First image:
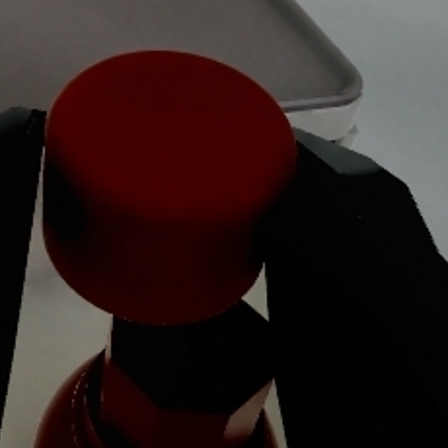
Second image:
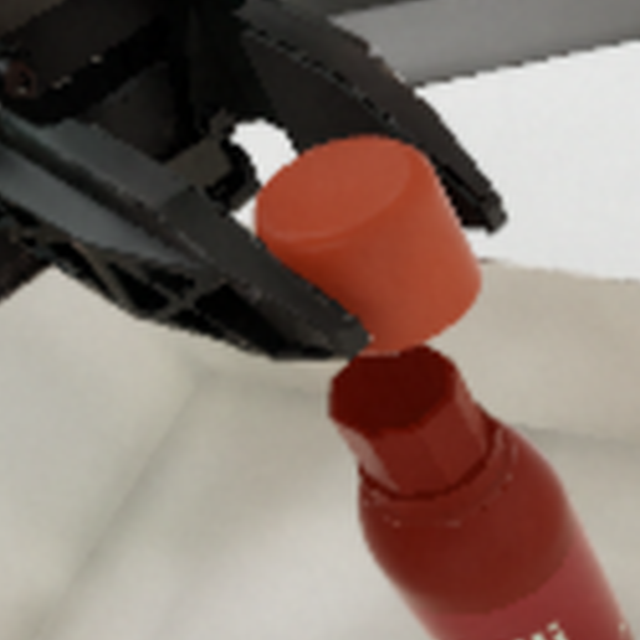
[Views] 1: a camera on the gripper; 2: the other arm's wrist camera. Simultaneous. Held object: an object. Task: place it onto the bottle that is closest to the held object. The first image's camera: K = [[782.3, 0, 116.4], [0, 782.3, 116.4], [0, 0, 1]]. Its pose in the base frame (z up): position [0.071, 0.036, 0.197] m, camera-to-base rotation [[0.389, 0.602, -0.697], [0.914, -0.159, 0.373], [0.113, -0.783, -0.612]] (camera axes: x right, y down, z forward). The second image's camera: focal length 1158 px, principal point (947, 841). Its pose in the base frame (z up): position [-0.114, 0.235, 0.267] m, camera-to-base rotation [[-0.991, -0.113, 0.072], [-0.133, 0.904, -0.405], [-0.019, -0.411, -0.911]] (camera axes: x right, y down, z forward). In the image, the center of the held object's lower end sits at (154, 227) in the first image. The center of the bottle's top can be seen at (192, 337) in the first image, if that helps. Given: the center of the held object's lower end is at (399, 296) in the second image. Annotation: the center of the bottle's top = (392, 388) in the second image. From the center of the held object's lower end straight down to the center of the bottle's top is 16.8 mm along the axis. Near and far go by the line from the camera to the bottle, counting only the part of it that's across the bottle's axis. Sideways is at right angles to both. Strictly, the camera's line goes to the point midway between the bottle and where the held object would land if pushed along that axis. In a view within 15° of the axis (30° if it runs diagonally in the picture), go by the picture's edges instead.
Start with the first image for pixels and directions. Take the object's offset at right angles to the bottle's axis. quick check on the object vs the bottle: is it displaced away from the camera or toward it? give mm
away from the camera, 3 mm
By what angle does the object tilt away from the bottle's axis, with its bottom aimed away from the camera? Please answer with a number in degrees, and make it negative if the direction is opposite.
6
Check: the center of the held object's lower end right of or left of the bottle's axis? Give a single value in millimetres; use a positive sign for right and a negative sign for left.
-9
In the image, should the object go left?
No
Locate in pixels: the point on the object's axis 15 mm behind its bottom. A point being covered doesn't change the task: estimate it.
(168, 151)
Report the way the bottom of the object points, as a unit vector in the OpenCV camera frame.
[-0.08, 0.72, 0.69]
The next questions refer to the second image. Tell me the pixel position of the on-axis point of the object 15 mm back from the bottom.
(354, 216)
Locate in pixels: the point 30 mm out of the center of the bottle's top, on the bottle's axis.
(309, 249)
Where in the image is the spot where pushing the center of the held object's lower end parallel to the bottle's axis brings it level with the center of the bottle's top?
(439, 371)
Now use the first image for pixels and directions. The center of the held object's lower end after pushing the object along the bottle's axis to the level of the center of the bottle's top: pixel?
(138, 306)
